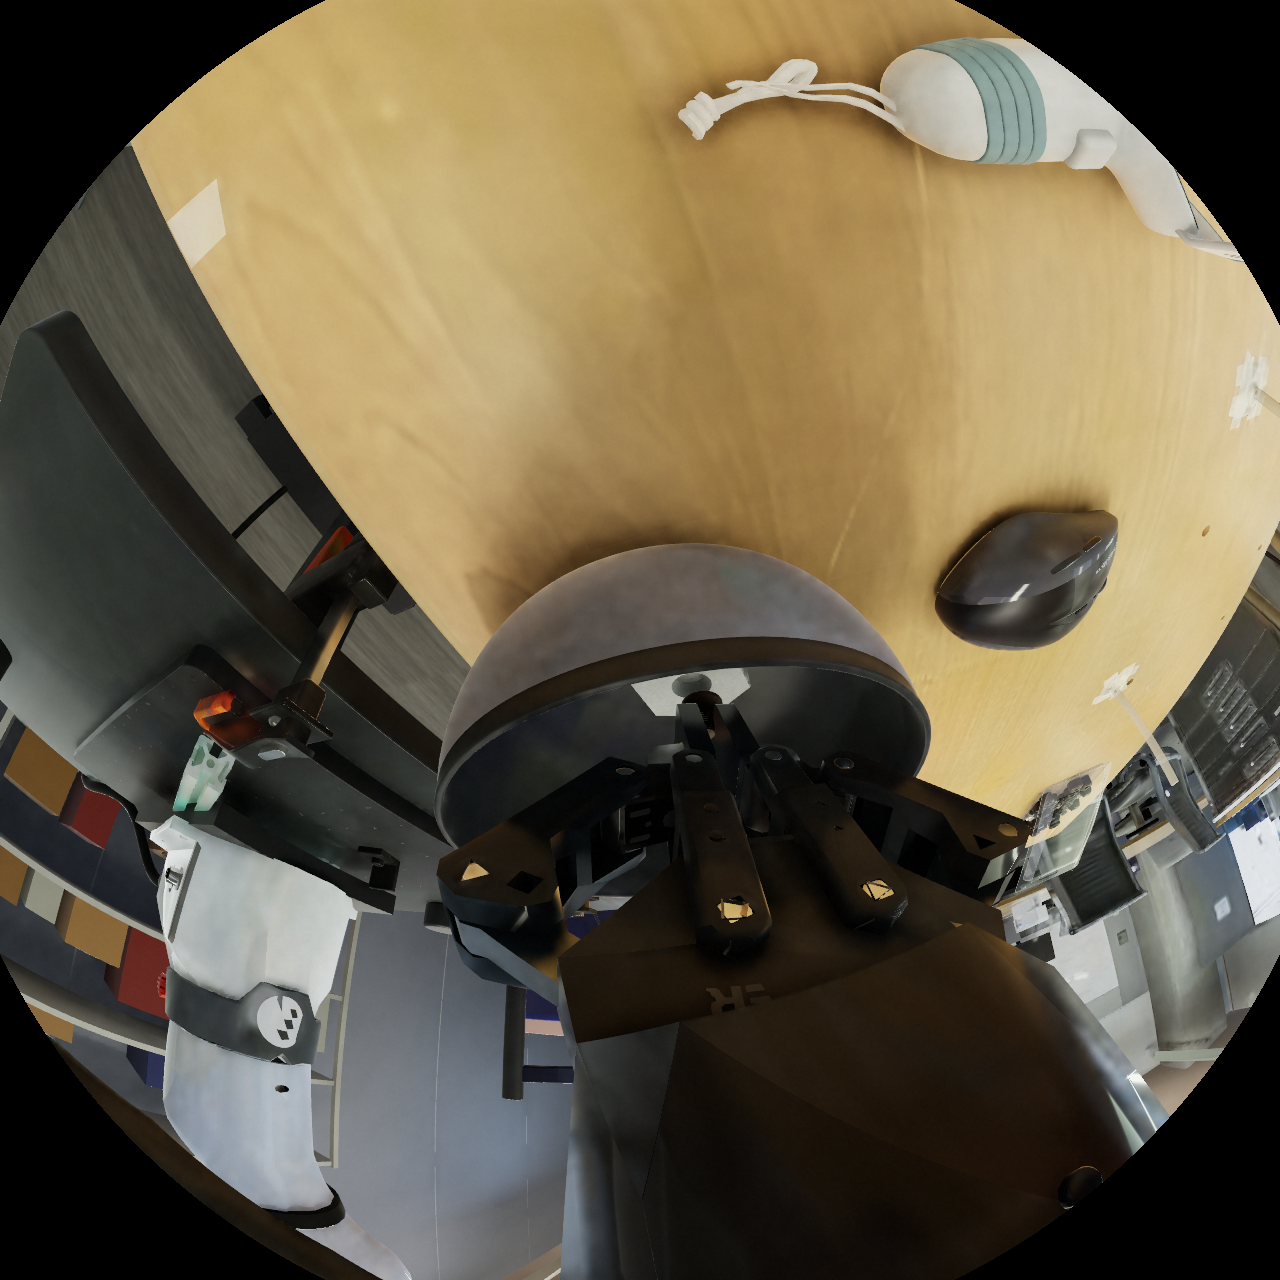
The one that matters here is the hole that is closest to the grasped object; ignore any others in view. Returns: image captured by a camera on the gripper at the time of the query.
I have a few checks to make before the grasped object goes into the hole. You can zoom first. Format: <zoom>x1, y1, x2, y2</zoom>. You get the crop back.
<zoom>640, 620, 760, 740</zoom>
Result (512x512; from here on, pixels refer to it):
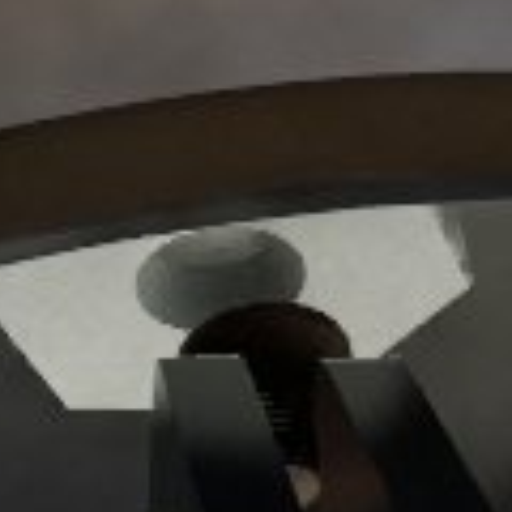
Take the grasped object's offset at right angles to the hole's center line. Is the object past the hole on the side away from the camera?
No
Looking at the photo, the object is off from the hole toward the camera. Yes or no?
Yes
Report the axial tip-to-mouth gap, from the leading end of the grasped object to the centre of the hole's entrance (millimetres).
15
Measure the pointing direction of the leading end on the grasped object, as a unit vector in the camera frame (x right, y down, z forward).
[-0.02, -0.67, 0.74]
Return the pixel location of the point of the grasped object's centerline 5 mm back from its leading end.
(268, 403)
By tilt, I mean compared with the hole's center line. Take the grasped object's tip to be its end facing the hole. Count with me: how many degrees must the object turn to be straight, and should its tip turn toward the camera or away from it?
4 degrees, toward the camera.
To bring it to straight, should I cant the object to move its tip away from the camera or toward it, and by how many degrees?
Tip toward the camera, 4°
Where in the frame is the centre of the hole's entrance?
(220, 281)
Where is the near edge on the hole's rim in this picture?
(213, 227)
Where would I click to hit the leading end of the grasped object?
(262, 358)
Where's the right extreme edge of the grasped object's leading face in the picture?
(350, 346)
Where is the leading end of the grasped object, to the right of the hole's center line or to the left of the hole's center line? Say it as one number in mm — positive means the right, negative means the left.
3
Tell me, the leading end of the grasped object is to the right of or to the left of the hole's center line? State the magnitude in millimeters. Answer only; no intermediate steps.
3 mm right
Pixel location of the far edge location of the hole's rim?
(227, 332)
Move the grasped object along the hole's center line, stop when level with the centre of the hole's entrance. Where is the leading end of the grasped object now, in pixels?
(244, 219)
